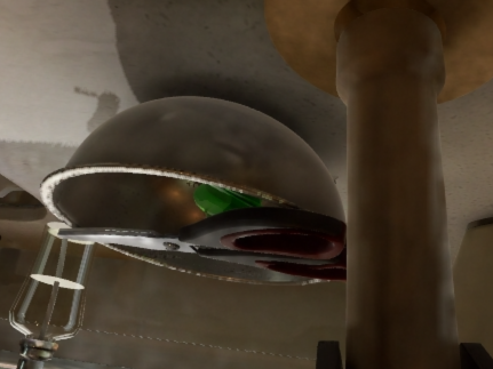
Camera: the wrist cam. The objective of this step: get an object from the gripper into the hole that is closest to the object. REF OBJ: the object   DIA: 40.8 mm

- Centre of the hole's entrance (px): [389, 34]

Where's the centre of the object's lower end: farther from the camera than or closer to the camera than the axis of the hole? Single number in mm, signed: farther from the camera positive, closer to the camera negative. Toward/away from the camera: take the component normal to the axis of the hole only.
+2.1

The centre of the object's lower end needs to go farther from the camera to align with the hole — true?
No

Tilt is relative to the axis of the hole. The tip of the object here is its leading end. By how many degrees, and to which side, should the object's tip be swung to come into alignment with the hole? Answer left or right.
8 degrees, right

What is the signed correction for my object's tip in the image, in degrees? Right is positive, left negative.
8°
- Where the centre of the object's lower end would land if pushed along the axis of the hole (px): [389, 38]
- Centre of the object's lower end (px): [388, 44]
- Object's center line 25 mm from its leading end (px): [391, 99]
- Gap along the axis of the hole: 2.8 mm
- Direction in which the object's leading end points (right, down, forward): [0.00, -0.95, 0.30]
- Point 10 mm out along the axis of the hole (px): [386, 56]

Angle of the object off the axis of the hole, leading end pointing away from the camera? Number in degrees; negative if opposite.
+1
